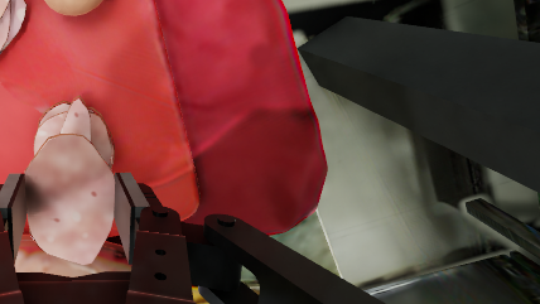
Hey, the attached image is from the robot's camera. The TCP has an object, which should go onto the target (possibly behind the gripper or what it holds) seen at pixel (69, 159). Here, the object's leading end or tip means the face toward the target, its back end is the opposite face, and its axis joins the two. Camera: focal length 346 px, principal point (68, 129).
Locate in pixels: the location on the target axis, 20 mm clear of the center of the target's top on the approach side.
(65, 178)
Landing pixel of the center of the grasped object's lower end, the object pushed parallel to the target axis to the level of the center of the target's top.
(77, 159)
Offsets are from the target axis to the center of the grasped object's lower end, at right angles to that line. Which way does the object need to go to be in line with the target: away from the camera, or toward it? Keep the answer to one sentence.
It needs to go away from the camera.
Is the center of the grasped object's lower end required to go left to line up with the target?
yes
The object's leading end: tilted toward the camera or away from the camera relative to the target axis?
away
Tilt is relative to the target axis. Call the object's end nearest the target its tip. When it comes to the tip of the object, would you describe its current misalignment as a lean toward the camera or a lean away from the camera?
Away
